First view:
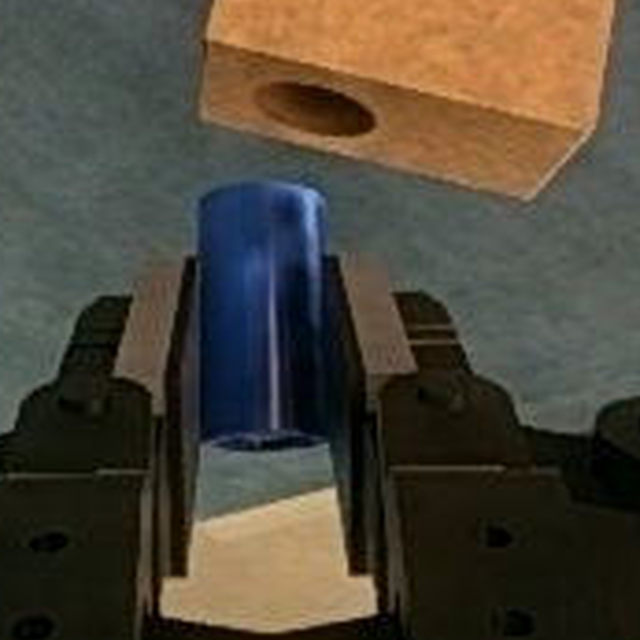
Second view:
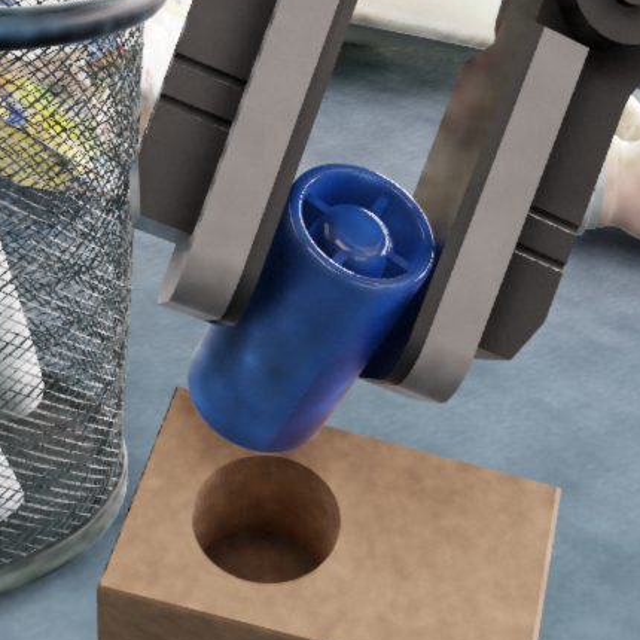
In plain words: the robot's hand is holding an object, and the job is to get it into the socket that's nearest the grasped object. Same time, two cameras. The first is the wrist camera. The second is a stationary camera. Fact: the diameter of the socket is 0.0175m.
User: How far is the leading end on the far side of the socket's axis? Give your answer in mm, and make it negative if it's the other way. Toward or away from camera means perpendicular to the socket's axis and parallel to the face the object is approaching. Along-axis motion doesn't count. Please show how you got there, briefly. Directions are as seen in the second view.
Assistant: The second view: leading end at [257, 390], socket at [266, 517]
The first view: leading end at [259, 201], socket at [312, 110]
Let g be the gap along the axis, d the offset away from the second view's camera, and s the offset to the right in the second view
s ≈ -3.3 mm
In the second view it looks 13.7 mm out along the axis: 0.52 g + 0.86 d + 0.02 s = 13.7
In the first view it looks 12.9 mm out along the axis: 0.93 g - 0.37 d - 0.04 s = 12.9
Solving: g = 16.2 mm, d = 6.2 mm
Answer: 6.2
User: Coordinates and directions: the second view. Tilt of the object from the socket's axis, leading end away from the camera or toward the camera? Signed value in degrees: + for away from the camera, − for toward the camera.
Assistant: 1
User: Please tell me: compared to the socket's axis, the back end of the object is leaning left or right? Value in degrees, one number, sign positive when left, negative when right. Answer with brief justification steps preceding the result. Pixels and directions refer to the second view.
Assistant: Leading end at [257, 390]
30 mm back along its center line: [363, 225]
If it were straight, that would be at [284, 202]
The difference has a component of 81.4 px right
At about 10.68 px/mm, that's 81.4 / 10.68 = 7.6 mm
Its back end leans asin(7.6 / 30) = 15° that way, so its leading end points left
Answer: -15
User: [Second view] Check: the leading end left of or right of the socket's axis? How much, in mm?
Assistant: 3.3 mm left
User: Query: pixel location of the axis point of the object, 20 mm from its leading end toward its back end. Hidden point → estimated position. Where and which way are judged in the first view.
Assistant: [263, 358]
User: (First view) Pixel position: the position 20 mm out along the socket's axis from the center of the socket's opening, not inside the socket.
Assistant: [279, 248]
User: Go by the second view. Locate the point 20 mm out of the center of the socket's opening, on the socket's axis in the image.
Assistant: [283, 420]
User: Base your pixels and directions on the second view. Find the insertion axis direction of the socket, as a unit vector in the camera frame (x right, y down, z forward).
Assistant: [-0.20, 0.59, 0.78]
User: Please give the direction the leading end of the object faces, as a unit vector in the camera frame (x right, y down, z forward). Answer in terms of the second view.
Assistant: [-0.44, 0.52, 0.73]
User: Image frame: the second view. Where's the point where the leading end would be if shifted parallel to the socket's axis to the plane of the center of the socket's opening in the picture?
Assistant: [246, 469]
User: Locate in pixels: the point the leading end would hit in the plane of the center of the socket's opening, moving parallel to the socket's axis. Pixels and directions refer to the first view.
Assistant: [287, 87]
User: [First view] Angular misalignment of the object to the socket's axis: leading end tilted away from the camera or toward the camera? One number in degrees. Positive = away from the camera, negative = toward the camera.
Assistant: 1
